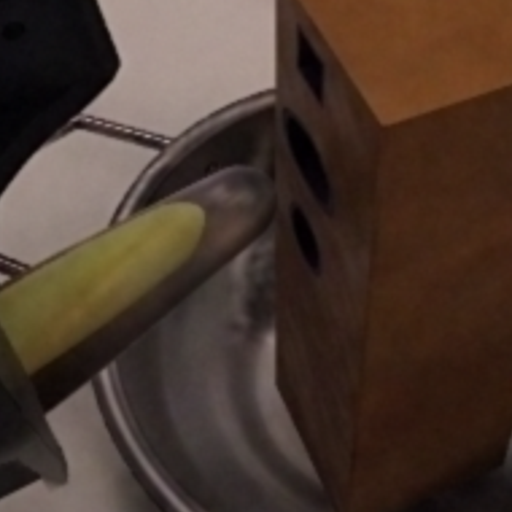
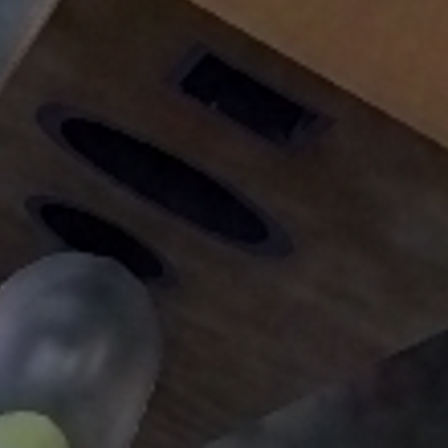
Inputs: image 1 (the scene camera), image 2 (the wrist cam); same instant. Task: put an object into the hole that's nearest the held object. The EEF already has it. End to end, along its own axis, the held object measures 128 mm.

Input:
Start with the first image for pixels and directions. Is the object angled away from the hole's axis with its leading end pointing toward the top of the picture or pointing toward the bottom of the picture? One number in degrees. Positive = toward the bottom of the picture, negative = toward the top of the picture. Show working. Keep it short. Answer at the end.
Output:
Leading end at [273, 181]
30 mm back along its center line: [77, 305]
If it were straight, that would be at [49, 257]
The difference has a component of 56.8 px toward the bottom of the picture
At about 8.04 px/mm, that's 56.8 / 8.04 = 7.1 mm
Its back end leans asin(7.1 / 30) = 14° that way, so its leading end points toward the top of the picture
Answer: -14
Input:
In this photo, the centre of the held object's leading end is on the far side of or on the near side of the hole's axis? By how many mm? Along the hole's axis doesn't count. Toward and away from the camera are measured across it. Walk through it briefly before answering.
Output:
The first image: leading end at [273, 181], hole at [307, 159]
The second image: leading end at [118, 260], hole at [164, 180]
Let g be the gap along the axis, d the offset away from the first image's camera, and s the offset downward in the first image
s ≈ 1.3 mm
In the first image it looks 5.1 mm out along the axis: 0.96 g + 0.28 d = 5.1
In the second image it looks -0.1 mm across the axis (right is positive): -0.67 d + 0.74 s = -0.1
Solving: g = 4.9 mm, d = 1.6 mm
Answer: far side, 1.6 mm
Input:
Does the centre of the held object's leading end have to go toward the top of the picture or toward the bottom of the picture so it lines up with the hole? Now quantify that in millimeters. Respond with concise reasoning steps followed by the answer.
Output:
Leading end at [273, 181], hole at [307, 159]
Gap along the axis ≈ 4.9 mm
Pushed straight in, it lands at [307, 170]
Its miss has a component of 10.4 px toward the bottom of the picture
Scale that way ≈ 7.72 px/mm
Offset = 10.4 / 7.72 = 1.3 mm
Answer: up, 1.3 mm
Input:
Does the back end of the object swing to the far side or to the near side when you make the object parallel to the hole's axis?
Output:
near side
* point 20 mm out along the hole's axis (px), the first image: [162, 207]
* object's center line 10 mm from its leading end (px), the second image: [32, 408]
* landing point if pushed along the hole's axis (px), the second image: [158, 189]
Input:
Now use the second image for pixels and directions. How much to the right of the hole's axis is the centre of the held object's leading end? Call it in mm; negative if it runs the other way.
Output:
-0.1
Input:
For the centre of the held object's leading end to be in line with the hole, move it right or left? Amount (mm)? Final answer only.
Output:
right, 0.1 mm
